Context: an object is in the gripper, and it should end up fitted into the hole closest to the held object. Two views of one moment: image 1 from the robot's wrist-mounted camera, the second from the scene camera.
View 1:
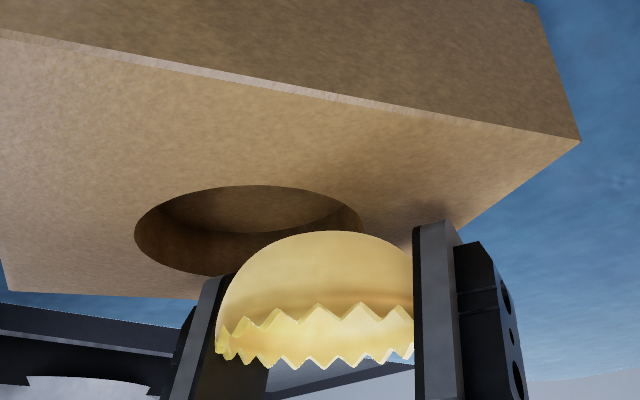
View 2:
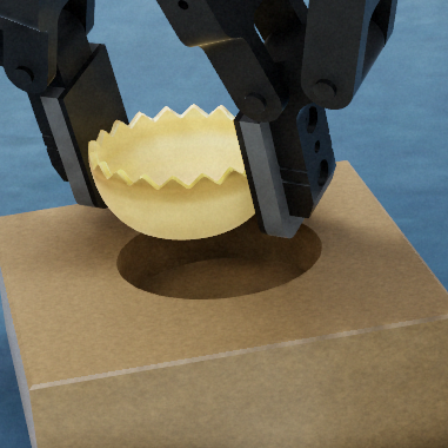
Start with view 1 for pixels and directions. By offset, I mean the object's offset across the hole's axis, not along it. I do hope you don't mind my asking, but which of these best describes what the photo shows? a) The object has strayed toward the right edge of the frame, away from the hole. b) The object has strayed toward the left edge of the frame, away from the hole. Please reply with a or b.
a
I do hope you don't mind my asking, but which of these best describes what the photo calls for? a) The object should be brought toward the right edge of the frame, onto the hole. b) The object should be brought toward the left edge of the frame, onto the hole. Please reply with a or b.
b
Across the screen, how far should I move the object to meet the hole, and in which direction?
16.1 mm to the left
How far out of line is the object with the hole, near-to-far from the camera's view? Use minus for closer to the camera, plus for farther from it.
+1.8 mm
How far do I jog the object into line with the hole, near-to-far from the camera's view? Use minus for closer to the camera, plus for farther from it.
-1.8 mm
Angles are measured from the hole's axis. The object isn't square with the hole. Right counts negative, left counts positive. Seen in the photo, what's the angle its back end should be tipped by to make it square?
-1.6°
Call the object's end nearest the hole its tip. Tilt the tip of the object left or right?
Left
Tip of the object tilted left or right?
Right
